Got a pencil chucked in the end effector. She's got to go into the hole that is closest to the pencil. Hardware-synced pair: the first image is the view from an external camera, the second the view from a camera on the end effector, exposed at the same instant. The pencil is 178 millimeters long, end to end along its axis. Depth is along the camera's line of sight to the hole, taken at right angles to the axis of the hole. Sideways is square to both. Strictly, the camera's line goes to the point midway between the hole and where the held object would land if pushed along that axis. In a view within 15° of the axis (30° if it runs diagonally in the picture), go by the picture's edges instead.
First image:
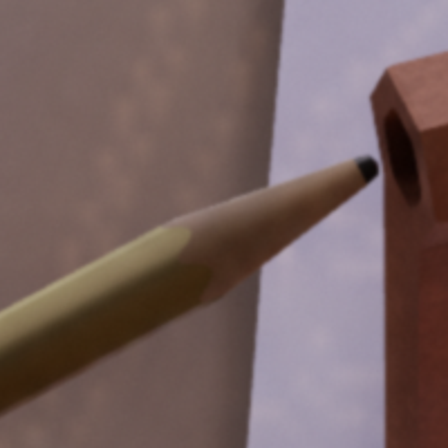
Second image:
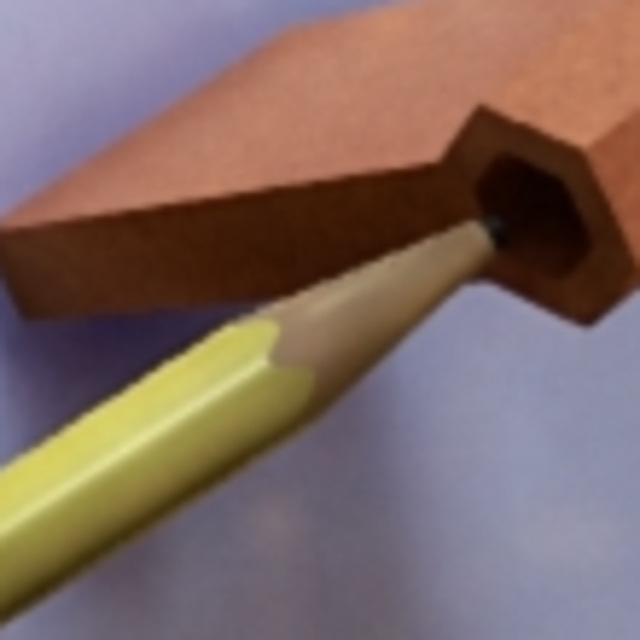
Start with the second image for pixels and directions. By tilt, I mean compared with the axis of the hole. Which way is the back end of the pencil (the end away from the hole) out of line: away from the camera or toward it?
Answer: Away from the camera
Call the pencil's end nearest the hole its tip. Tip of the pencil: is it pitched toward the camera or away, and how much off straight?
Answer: Toward, 18°
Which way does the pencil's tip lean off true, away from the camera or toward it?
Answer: Toward
